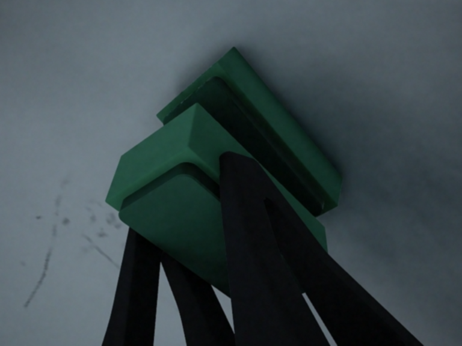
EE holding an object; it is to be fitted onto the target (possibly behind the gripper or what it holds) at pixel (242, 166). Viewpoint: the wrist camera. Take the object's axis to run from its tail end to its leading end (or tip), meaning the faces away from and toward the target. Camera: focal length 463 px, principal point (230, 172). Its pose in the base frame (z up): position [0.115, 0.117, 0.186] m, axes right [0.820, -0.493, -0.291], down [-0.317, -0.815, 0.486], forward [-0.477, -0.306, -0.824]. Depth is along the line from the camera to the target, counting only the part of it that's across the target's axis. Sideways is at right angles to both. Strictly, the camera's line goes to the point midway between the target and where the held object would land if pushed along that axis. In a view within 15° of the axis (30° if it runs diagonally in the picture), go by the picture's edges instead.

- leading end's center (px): (228, 193)
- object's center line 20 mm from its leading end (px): (224, 242)
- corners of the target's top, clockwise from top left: (157, 122), (212, 75), (327, 212), (267, 244)
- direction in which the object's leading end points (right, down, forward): [0.06, -0.67, 0.74]
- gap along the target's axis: 13.3 mm
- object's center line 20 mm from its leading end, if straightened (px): (207, 230)
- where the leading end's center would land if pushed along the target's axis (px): (240, 173)
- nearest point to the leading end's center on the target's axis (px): (230, 186)

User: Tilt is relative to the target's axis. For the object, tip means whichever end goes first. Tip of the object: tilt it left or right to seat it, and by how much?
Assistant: Right by 17°

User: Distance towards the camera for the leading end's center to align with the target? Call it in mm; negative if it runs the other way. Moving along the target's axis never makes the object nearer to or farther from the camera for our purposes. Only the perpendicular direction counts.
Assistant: +2.7

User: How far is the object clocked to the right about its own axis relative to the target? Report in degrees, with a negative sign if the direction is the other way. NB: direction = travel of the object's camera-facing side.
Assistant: +5

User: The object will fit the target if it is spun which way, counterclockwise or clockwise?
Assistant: counterclockwise

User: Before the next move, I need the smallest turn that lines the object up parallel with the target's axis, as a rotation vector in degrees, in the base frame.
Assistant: [-17, -5, 0]

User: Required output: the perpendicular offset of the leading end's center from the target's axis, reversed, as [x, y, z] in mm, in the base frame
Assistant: [1.9, 2.0, 0.0]

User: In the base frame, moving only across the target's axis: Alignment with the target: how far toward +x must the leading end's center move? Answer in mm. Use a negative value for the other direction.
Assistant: +1.9

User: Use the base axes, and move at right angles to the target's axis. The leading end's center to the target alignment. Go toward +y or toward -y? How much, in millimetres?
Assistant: +y, 2.0 mm

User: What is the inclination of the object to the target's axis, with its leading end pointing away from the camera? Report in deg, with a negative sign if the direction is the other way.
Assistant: -6

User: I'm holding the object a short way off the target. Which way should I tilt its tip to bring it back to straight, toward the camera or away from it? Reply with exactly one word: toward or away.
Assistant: away
